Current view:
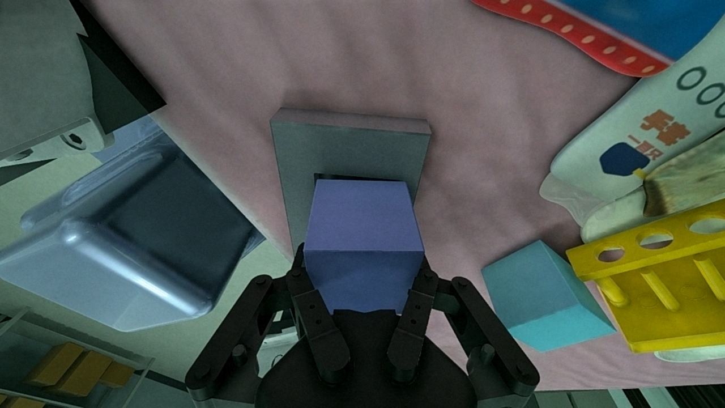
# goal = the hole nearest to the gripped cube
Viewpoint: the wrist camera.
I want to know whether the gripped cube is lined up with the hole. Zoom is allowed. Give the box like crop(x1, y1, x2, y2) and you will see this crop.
crop(290, 130, 480, 320)
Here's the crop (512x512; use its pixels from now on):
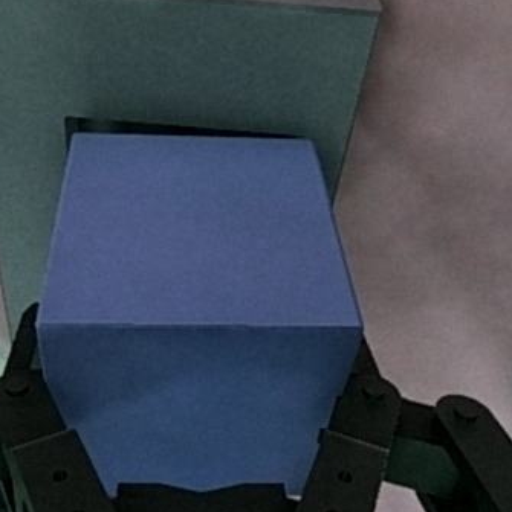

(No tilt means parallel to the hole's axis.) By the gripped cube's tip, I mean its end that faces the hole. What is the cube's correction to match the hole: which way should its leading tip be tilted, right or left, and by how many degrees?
Right, 5 degrees

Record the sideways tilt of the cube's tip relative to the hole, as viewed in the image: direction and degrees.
Left, 5°

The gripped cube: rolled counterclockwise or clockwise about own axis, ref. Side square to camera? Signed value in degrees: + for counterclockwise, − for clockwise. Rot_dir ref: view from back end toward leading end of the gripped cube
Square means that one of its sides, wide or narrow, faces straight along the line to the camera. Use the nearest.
-4

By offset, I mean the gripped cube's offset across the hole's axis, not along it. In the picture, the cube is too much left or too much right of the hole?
Too much right

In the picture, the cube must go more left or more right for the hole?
More left
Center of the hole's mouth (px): (178, 221)
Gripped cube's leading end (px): (188, 229)
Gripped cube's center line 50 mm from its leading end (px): (192, 362)
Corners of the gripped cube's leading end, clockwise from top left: (72, 131), (314, 137), (280, 307), (85, 304)
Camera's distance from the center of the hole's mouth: 21.5 cm
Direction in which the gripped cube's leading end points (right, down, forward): [-0.03, -0.64, 0.76]
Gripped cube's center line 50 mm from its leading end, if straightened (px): (175, 362)
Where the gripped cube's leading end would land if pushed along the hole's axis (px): (189, 221)
